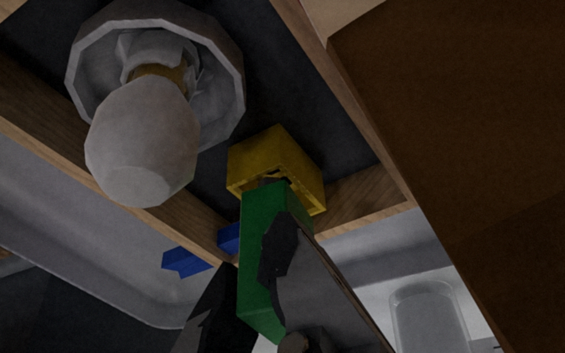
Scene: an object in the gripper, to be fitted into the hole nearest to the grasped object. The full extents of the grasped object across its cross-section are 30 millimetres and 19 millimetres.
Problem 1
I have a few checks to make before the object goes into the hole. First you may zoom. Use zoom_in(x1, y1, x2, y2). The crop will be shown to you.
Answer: zoom_in(60, 33, 380, 353)
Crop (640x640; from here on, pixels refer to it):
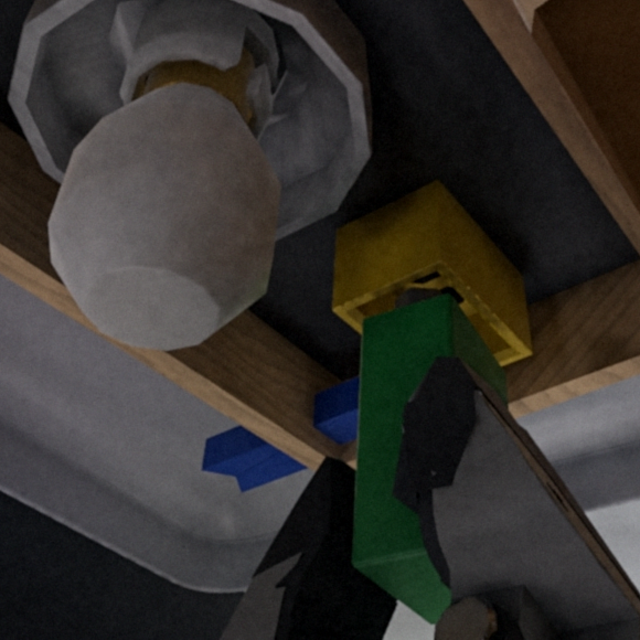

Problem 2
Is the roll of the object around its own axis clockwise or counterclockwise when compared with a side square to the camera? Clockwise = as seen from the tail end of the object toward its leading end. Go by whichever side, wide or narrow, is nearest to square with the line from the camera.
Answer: Counterclockwise

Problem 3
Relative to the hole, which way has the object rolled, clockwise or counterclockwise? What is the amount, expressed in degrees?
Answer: Clockwise, 8°

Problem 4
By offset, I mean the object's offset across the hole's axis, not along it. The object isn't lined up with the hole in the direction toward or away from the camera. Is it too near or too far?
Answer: Too near

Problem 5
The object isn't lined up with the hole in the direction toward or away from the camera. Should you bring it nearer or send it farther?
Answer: Farther

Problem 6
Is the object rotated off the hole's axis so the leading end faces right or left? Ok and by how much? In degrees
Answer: Right, 1°

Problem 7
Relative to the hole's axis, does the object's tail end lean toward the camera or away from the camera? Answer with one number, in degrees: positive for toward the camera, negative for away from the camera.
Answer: 0

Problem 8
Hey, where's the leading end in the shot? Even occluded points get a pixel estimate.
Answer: (433, 316)

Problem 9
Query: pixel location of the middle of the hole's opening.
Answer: (436, 333)

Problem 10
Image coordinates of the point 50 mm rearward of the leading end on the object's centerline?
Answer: (438, 552)

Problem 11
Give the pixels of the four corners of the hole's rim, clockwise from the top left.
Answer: (347, 312), (438, 271), (518, 353), (434, 386)

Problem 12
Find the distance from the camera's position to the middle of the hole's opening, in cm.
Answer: 19.0 cm

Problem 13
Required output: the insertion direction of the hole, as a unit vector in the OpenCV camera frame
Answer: [-0.04, -0.76, 0.65]

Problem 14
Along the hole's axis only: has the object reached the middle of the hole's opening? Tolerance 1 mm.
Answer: No

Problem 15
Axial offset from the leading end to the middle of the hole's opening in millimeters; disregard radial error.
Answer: 3.1 mm

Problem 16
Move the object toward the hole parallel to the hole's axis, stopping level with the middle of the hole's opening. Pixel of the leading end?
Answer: (432, 305)
